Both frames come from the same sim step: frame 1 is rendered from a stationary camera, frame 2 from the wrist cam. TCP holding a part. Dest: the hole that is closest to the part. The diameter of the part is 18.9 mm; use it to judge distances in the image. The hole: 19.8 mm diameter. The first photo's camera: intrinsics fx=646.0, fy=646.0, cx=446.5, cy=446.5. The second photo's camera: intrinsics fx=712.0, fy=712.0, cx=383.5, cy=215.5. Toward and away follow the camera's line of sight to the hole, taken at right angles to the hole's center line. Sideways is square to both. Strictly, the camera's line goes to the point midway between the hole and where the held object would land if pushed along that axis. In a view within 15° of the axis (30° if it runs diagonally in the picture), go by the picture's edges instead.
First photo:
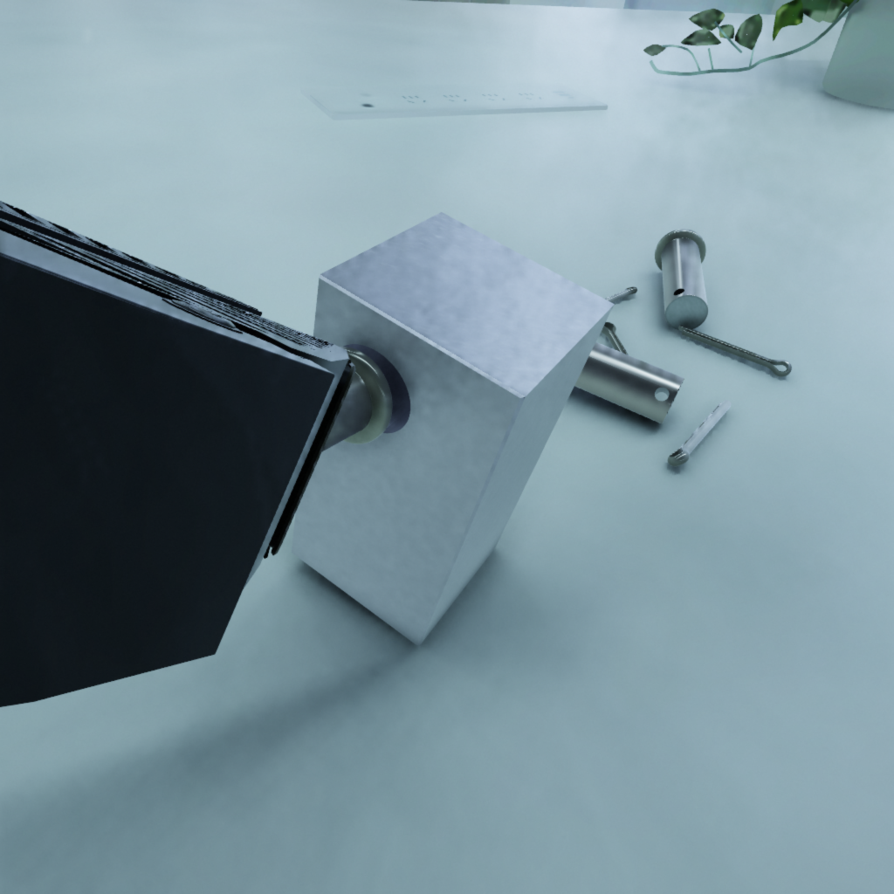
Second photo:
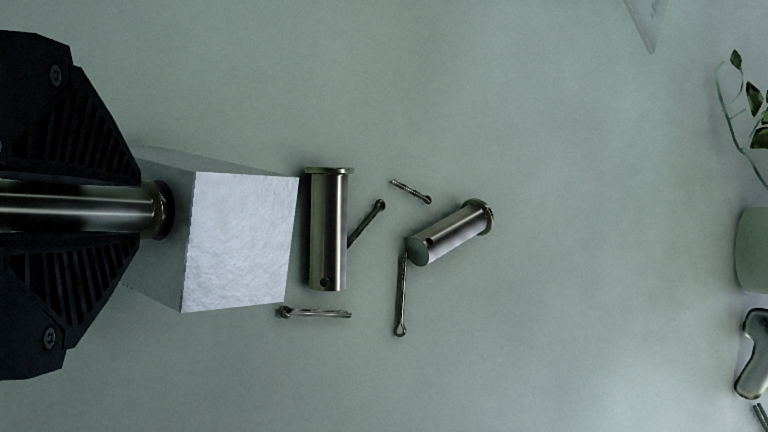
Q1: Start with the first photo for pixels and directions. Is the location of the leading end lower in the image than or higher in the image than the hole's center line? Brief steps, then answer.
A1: Leading end at [353, 394], hole at [369, 390]
Gap along the axis ≈ 4.8 mm
Pushed straight in, it lands at [369, 382]
Its miss has a component of 6.0 px toward the top of the picture
Scale that way ≈ 5.13 px/mm
Offset = 6.0 / 5.13 = 1.2 mm
Final answer: Higher
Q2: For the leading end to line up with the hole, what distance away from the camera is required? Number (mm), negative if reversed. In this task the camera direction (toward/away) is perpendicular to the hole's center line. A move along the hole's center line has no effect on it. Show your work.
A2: The first photo: leading end at [353, 394], hole at [369, 390]
The second photo: leading end at [147, 209], hole at [158, 210]
Let g be the gap along the axis, d the offset away from the first photo's camera, and s the offset downward in the first photo
s ≈ -1.2 mm
In the first photo it looks 2.8 mm out along the axis: 0.76 g + 0.65 d = 2.8
In the second photo it looks -0.1 mm across the axis (down is positive): -0.64 d + 0.77 s = -0.1
Solving: g = 4.8 mm, d = -1.3 mm
Final answer: 1.3
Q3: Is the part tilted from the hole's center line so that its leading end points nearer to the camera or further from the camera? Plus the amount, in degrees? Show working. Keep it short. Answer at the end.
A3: If it were straight, the part would be seen about 51° from end-on
It's seen about 44° from end-on
Its tail end leans 51 - 44 = 7° nearer to the camera, so its leading end points further from the camera
Final answer: Further, 7 deg
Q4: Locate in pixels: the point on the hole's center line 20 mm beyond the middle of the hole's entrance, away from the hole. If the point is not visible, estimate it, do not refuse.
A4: [300, 442]
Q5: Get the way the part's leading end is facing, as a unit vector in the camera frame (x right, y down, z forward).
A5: [0.52, -0.36, 0.78]
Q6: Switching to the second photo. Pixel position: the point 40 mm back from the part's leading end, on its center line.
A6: [29, 206]
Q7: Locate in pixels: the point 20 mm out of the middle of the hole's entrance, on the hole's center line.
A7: [98, 209]
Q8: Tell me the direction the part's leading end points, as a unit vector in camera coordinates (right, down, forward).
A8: [0.51, 0.01, 0.86]
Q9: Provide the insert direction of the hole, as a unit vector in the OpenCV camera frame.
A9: [0.66, 0.00, 0.75]
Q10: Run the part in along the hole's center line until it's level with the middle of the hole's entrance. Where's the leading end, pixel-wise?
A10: [160, 210]
